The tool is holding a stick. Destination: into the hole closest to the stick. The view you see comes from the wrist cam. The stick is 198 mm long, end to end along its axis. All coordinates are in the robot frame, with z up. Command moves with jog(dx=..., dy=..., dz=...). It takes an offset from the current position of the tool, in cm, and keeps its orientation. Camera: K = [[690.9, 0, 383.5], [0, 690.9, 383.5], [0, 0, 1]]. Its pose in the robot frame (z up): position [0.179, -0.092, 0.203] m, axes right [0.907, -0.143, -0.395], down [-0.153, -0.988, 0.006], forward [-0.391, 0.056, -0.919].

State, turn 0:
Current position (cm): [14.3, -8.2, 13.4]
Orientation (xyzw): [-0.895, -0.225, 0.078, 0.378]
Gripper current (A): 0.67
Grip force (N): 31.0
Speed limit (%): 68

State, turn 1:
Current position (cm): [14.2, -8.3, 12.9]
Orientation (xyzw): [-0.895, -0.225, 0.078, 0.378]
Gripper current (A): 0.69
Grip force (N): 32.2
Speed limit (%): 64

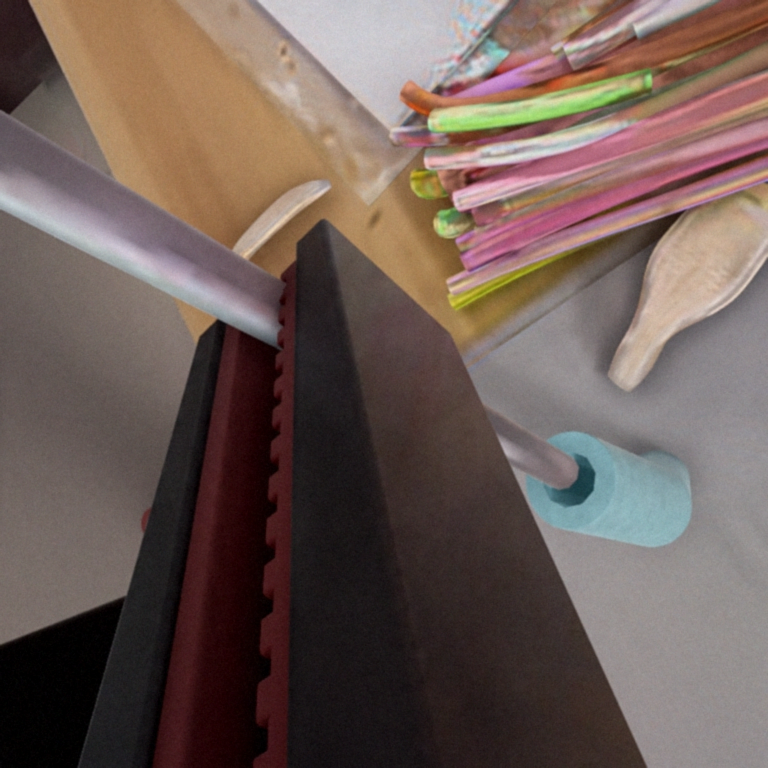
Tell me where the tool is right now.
[14.2, -8.3, 12.9]
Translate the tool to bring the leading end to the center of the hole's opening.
jog(dx=-0.1, dy=-0.3, dz=-1.1)
